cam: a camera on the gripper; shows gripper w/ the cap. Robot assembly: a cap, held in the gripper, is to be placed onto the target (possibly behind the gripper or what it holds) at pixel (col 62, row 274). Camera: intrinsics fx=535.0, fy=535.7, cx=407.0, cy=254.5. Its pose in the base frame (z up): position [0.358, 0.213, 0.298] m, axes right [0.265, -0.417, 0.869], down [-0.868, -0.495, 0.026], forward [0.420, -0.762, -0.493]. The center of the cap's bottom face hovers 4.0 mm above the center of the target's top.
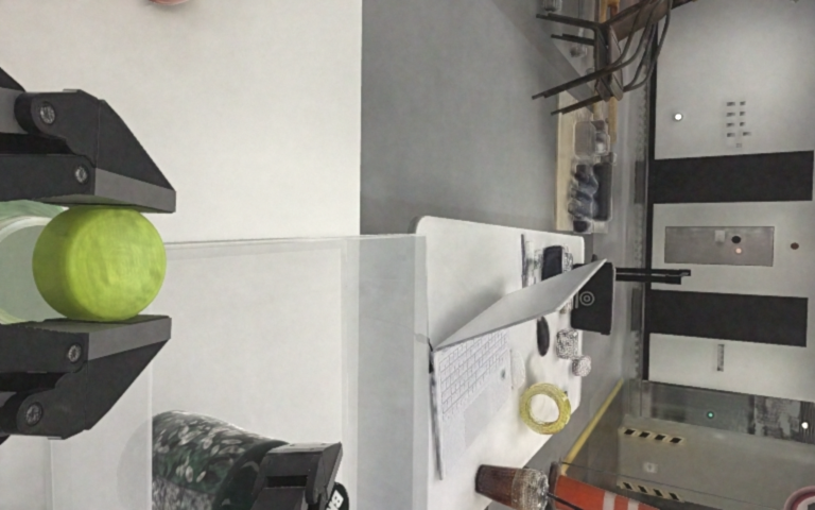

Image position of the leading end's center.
(92, 262)

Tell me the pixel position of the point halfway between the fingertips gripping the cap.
(128, 263)

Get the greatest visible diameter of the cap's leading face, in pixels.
117

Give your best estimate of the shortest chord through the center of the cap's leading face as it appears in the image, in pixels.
110

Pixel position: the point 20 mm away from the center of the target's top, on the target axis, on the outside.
(108, 278)

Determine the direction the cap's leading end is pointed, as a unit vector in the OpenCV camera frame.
[-0.91, 0.00, 0.41]

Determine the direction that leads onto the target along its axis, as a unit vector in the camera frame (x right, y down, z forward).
[-0.87, -0.03, 0.49]

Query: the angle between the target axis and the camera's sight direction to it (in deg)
28

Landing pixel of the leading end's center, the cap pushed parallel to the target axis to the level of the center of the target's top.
(83, 262)

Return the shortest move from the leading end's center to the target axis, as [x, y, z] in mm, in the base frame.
[-5.4, 3.0, 0.0]

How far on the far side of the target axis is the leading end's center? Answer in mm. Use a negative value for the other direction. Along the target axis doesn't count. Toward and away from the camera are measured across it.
4.9

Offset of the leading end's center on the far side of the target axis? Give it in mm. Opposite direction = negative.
4.9

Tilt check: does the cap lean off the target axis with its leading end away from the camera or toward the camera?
toward

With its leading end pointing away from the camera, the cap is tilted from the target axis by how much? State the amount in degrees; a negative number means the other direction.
-5

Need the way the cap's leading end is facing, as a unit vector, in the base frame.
[-0.07, 0.07, -1.00]

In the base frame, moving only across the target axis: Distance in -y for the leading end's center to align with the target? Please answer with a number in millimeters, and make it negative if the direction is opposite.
-3.0

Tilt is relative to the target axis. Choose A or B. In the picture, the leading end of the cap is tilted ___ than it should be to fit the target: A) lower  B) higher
A
